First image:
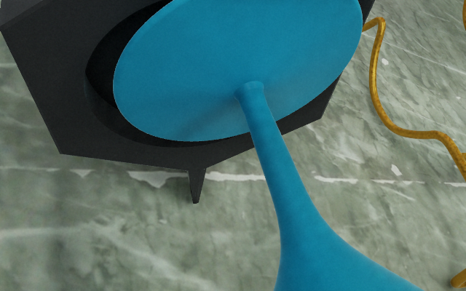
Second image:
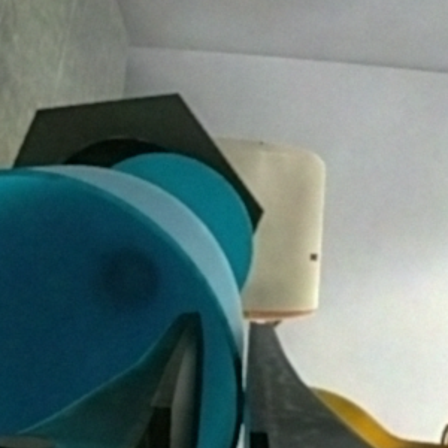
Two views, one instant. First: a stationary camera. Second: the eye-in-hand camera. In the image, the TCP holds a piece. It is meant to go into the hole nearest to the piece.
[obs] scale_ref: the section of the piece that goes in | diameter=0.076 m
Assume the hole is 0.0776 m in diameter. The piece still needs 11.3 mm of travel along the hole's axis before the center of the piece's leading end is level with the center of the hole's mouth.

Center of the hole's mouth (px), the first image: (201,85)
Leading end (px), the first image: (240,70)
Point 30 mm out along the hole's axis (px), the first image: (219,158)
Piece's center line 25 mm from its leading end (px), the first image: (268,140)
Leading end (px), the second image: (161,245)
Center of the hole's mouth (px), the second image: (118,226)
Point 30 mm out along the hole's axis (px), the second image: (108,229)
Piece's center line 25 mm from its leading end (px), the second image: (150,256)
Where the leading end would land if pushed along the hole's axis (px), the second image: (163,244)
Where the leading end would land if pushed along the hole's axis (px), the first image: (232,44)
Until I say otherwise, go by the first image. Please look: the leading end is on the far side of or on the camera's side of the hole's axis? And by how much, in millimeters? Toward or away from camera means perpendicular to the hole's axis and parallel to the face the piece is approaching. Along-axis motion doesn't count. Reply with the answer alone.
15 mm to the camera's side
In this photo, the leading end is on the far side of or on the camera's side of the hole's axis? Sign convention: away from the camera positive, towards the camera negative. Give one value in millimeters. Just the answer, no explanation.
-15
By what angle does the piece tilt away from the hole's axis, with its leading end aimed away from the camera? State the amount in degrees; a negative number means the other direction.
-6
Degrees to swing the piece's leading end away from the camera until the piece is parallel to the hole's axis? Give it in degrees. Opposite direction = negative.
6
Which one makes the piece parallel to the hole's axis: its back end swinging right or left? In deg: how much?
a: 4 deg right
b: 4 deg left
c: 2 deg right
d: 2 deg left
b
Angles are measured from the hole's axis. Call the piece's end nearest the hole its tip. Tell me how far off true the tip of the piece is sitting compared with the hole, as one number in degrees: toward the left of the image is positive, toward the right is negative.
4°
